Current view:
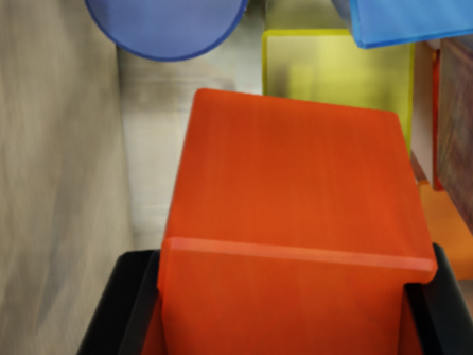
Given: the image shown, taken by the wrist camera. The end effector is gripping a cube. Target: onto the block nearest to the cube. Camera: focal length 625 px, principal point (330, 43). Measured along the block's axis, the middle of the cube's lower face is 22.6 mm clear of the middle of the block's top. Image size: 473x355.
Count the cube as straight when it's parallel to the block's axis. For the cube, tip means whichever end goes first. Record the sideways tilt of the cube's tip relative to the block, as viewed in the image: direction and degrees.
Right, 2.9°

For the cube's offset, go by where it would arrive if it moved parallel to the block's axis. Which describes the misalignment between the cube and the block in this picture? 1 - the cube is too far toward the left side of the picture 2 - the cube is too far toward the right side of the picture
1

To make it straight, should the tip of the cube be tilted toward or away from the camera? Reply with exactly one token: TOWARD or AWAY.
AWAY

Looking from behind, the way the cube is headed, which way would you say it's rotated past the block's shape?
Clockwise.

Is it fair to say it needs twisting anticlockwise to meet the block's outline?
Yes

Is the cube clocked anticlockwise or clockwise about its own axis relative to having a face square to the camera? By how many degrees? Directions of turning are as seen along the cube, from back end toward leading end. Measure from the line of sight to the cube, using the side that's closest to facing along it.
Clockwise, 9.5 degrees

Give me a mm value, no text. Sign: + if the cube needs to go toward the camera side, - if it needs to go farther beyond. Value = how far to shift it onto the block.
1.9

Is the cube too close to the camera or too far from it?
Too far
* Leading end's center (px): (283, 174)
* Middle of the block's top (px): (338, 105)
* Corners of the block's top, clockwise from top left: (260, 30), (416, 29), (411, 174), (262, 178)
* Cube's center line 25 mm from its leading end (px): (283, 324)
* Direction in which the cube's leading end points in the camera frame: [-0.07, -0.50, 0.86]
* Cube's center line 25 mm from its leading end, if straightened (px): (284, 268)
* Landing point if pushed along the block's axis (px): (282, 123)
